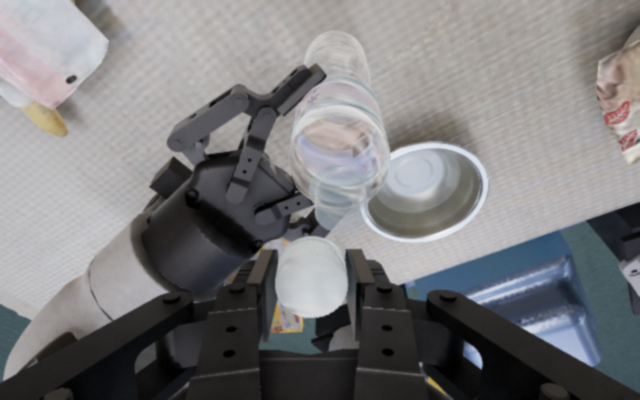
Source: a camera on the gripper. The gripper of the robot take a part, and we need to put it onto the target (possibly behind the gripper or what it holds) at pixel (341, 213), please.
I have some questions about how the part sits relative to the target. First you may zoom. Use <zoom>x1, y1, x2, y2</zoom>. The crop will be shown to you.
<zoom>210, 160, 400, 350</zoom>
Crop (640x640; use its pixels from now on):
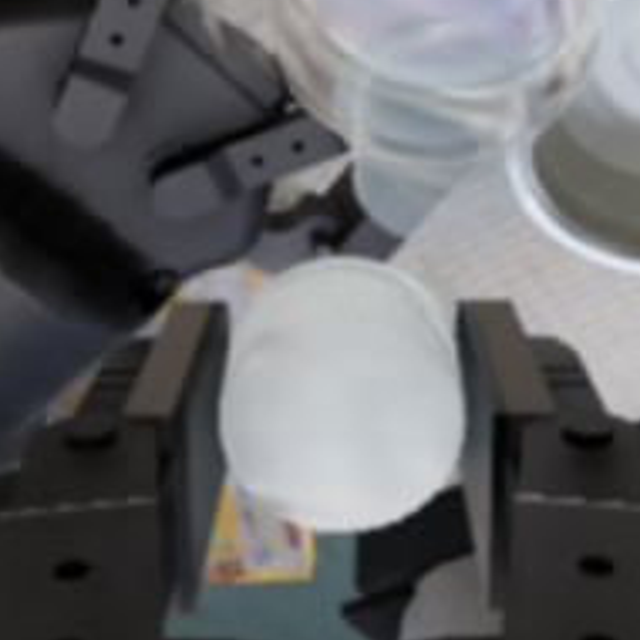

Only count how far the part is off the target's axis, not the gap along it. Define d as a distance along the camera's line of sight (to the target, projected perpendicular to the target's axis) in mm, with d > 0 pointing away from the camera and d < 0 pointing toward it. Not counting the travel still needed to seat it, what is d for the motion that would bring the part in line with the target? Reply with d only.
-13.8

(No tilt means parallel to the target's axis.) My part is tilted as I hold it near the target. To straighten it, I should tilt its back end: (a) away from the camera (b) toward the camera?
a

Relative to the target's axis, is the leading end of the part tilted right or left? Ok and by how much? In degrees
left, 1.0 degrees

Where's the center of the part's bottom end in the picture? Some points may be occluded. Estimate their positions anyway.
x=343, y=364

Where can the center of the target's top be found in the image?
x=443, y=180

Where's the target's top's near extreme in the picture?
x=445, y=108

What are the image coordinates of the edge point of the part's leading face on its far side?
x=345, y=466

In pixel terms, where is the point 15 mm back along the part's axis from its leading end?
x=340, y=423

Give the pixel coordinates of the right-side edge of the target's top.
x=534, y=180

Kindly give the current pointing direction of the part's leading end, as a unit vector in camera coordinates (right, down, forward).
[0.00, -0.29, 0.96]

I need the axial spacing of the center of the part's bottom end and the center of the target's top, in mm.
21.1 mm

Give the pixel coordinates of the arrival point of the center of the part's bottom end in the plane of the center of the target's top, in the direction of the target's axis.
x=347, y=251

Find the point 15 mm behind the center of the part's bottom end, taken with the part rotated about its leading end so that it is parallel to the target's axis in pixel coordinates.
x=339, y=459

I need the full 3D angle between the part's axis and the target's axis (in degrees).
22.4 degrees
